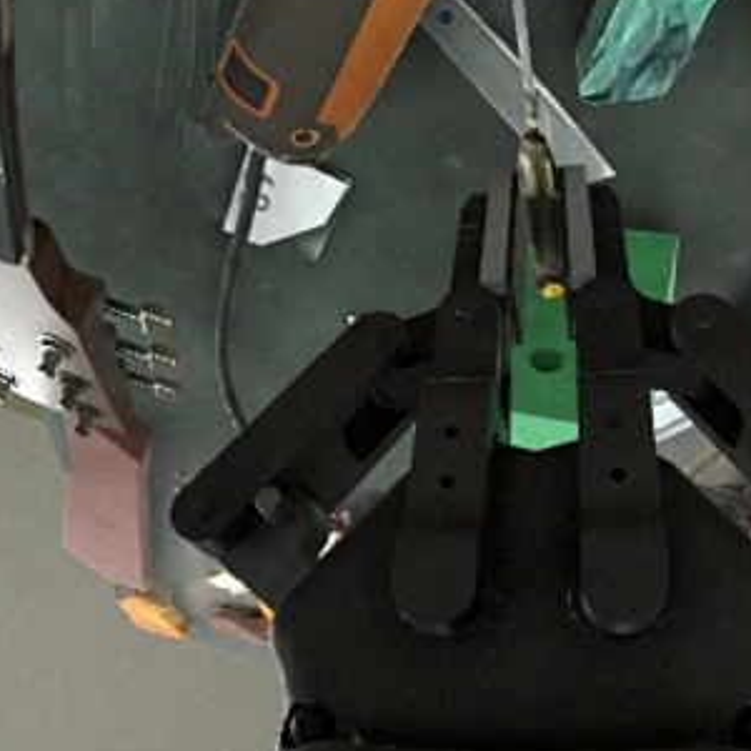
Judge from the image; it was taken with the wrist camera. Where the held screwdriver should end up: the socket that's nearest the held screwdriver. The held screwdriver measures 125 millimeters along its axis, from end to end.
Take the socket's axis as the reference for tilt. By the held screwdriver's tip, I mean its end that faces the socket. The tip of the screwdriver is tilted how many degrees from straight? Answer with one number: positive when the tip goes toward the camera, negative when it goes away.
+2°
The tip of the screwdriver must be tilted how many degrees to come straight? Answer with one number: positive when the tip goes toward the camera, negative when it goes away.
-2°
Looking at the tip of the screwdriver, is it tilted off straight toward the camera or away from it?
Toward
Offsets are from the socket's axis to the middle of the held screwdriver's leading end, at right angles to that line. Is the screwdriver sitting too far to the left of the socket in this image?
No
